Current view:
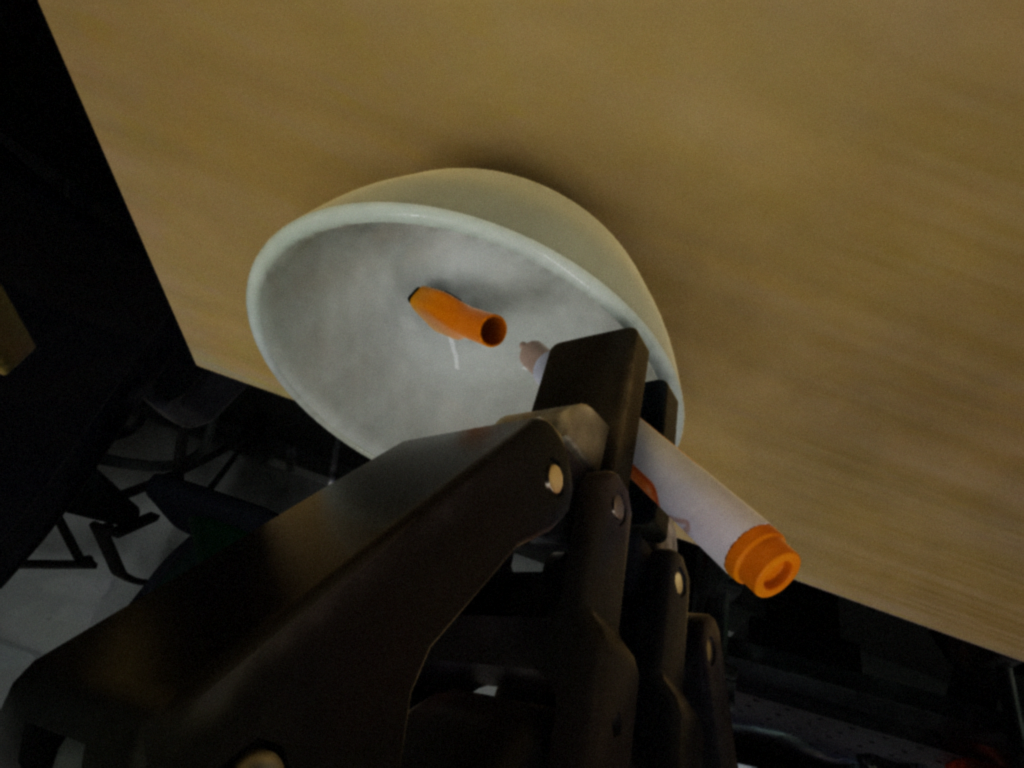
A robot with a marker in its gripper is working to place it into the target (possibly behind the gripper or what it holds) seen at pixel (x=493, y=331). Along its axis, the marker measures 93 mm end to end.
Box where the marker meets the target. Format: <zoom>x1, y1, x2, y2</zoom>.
<zoom>430, 270, 590, 430</zoom>
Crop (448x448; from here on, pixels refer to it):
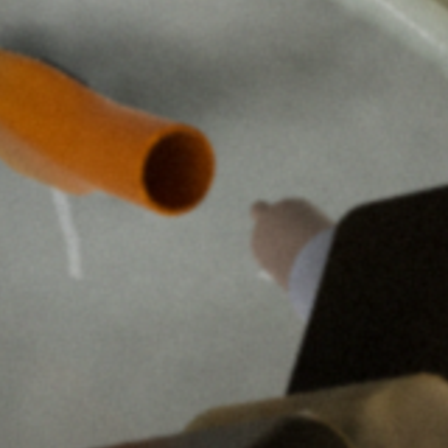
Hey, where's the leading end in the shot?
(256, 207)
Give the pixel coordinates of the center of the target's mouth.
(177, 171)
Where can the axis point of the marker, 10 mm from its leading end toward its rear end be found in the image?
(299, 247)
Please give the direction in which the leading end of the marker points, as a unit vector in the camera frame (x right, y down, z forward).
[-0.39, -0.43, 0.81]
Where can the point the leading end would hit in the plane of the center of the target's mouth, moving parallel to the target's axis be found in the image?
(154, 171)
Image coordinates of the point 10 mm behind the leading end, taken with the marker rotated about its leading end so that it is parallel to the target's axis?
(315, 228)
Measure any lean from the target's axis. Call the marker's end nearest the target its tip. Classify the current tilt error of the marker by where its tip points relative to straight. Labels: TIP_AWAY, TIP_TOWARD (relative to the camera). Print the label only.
TIP_AWAY
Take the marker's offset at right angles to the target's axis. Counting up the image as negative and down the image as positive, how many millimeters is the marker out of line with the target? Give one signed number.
+0.9 mm
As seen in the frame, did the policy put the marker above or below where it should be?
Below
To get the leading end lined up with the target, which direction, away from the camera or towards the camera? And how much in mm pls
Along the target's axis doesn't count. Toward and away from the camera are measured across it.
2.8 mm away
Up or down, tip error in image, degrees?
Up 12.7°
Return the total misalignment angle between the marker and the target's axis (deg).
13.7
